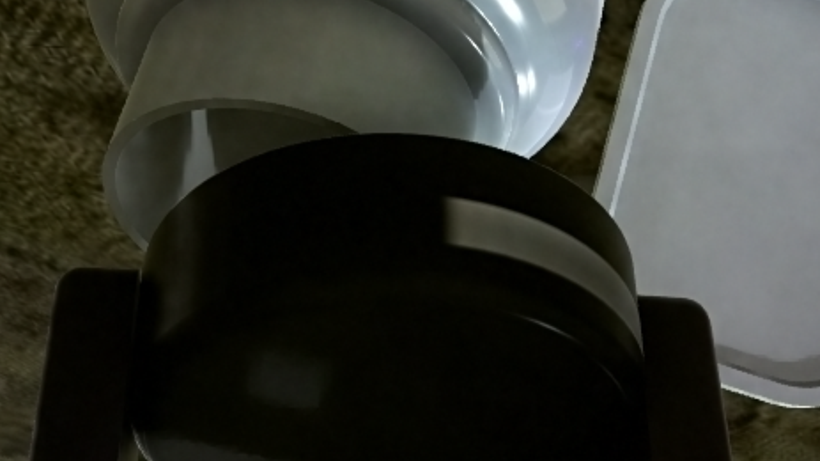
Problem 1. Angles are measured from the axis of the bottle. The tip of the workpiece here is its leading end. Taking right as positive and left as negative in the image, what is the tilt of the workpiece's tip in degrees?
-11°
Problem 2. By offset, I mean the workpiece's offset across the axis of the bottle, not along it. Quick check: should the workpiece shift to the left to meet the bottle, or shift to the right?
It should shift to the left.
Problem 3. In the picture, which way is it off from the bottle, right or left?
right
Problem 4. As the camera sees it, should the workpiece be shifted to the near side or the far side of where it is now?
the far side
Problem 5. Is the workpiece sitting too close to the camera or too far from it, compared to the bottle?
Too close
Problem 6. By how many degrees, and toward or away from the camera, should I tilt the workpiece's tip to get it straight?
3 degrees, toward the camera.
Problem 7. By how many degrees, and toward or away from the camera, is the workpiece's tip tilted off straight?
3 degrees, away from the camera.
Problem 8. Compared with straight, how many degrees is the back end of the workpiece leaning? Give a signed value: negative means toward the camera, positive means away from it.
-3°
